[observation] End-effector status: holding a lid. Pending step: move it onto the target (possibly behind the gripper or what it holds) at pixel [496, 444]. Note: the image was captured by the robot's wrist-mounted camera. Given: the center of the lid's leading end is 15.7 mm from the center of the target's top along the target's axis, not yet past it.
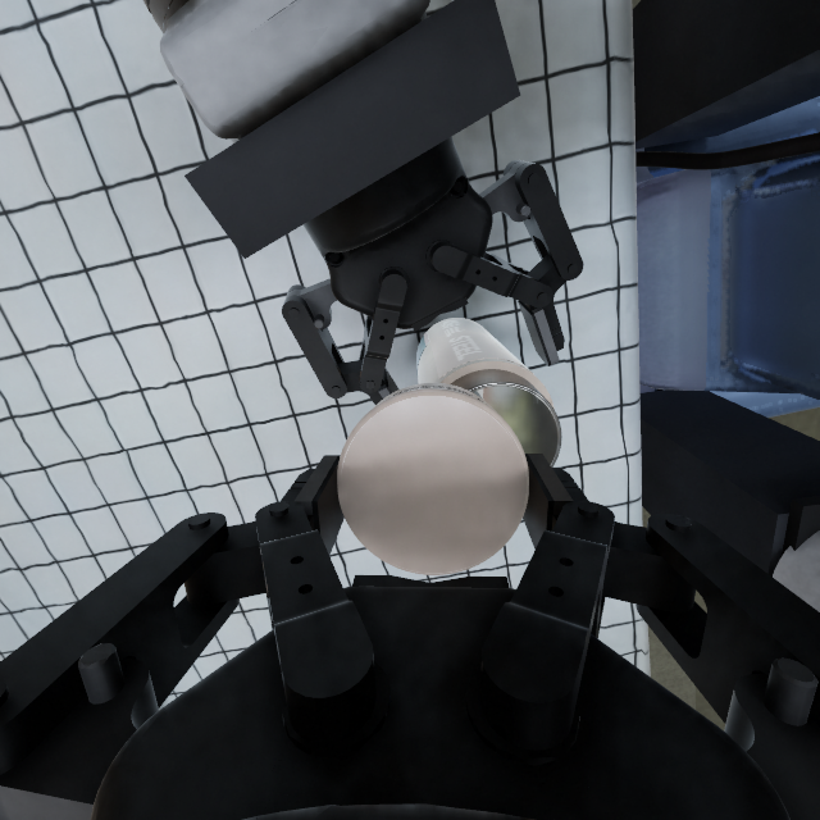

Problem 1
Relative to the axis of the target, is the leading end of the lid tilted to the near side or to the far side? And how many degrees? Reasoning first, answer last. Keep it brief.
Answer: Leading end at (432, 464)
20 mm back along its center line: (432, 479)
If it were straight, that would be at (435, 491)
The difference has a component of 11.2 px to the near side
At about 2.59 px/mm, that's 11.2 / 2.59 = 4.3 mm
Its tail end leans asin(4.3 / 20) = 12° that way, so its leading end points to the far side
Answer: 12 degrees to the far side
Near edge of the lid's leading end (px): (409, 386)
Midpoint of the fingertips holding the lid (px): (432, 480)
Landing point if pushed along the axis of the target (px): (430, 447)
